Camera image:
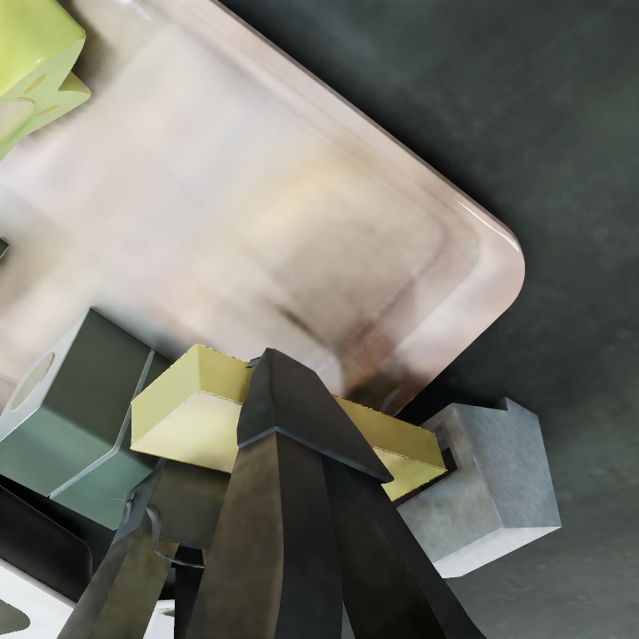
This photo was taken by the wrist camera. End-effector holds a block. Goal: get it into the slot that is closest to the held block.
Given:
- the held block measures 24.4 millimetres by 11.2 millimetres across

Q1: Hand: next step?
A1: Tilt the block's tail end 9.0 degrees down in the image and 3.2 degrees farther from the camera, pivoting on its leading end. Shift the block 0.9 mm up in the image and 2.0 mm farther from the camera. Then push it straight in.

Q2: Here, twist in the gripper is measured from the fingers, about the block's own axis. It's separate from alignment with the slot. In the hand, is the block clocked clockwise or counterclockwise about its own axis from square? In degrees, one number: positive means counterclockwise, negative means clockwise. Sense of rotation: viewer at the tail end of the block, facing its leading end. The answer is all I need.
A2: 0.9

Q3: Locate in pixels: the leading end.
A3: (407, 471)

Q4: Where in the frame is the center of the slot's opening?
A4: (416, 468)

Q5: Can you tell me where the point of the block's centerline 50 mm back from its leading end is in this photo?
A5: (265, 428)

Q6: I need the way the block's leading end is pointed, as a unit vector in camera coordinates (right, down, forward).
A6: [0.72, 0.33, 0.61]

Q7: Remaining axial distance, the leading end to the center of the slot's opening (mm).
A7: 5.8 mm

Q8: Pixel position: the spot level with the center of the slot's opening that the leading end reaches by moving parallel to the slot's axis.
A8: (422, 472)

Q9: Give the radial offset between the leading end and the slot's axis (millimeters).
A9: 2.2 mm
